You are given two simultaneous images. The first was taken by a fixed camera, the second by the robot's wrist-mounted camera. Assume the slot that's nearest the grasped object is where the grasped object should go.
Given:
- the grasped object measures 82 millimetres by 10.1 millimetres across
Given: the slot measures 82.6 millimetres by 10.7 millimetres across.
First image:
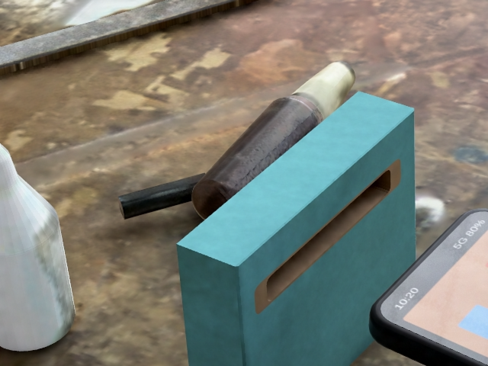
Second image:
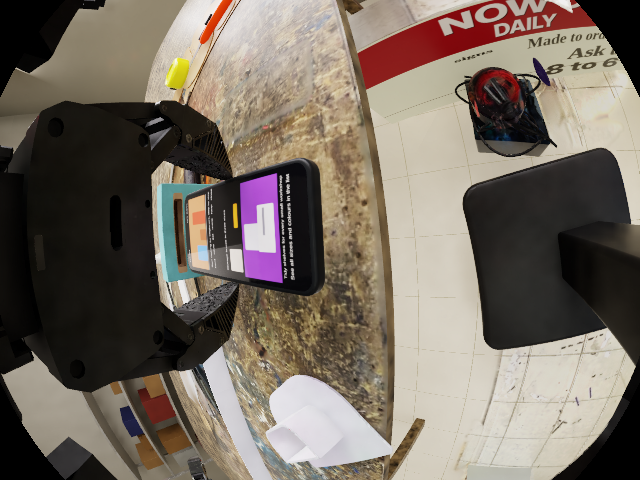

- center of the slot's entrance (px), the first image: (331, 233)
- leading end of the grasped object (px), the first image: (417, 265)
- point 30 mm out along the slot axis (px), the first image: (400, 258)
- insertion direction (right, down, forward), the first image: [-0.81, -0.29, 0.51]
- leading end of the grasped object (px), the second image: (189, 233)
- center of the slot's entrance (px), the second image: (179, 232)
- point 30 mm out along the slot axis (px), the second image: (186, 232)
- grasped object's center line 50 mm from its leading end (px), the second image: (210, 232)
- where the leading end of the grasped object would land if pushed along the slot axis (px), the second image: (179, 233)
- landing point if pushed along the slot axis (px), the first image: (330, 233)
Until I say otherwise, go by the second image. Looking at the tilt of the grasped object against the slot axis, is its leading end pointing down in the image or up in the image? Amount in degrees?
down, 1°
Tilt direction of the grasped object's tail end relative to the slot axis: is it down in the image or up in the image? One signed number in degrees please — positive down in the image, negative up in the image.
-1
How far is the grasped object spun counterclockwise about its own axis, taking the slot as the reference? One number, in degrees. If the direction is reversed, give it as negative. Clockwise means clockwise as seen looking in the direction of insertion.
-1
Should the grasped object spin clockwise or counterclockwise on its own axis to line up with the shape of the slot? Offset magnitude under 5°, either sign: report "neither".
neither
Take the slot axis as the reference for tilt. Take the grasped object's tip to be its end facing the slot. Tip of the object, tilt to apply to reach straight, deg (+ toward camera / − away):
-5°
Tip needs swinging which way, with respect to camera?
Away from the camera.
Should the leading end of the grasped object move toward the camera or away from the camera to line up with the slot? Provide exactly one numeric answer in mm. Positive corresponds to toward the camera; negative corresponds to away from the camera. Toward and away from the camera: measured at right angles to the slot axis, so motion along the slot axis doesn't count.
0
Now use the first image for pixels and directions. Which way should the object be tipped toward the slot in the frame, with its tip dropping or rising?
dropping
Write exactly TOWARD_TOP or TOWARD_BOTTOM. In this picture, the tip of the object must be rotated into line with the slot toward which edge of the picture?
TOWARD_BOTTOM
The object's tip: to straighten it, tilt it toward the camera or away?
Away, by 4°.
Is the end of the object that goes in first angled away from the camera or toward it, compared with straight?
toward
